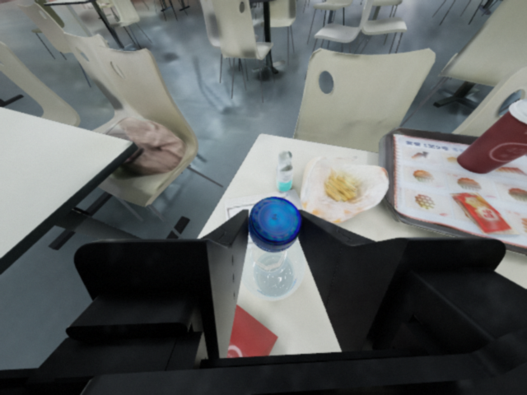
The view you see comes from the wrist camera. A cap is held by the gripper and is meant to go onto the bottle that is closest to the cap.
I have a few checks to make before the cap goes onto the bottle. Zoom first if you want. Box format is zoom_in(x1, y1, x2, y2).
zoom_in(230, 190, 330, 290)
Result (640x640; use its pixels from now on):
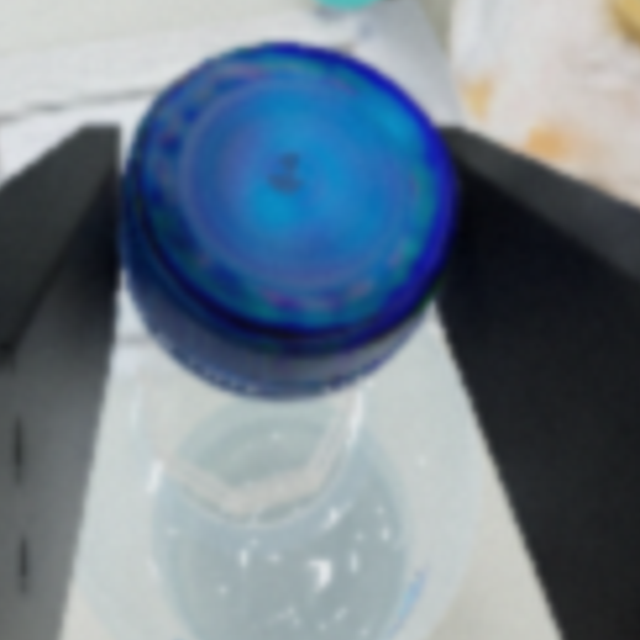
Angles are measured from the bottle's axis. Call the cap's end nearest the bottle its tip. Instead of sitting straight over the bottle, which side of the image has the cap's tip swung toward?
Left
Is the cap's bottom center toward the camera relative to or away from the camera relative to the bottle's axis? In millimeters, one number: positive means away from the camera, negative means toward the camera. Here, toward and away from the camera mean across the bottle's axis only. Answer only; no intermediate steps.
6.9
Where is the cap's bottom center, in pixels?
[275, 245]
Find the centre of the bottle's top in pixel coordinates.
[245, 380]
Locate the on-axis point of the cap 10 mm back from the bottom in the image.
[287, 204]
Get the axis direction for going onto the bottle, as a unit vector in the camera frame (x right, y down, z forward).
[0.09, 0.52, 0.85]
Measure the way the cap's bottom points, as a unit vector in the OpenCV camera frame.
[-0.07, 0.55, 0.83]
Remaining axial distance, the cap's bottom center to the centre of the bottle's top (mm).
Hard to tell when looking along the axis: probably 22 to 36 mm. A look from the side would settle it.
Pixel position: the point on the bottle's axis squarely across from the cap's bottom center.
[230, 319]
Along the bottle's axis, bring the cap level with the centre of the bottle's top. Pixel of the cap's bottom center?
[282, 317]
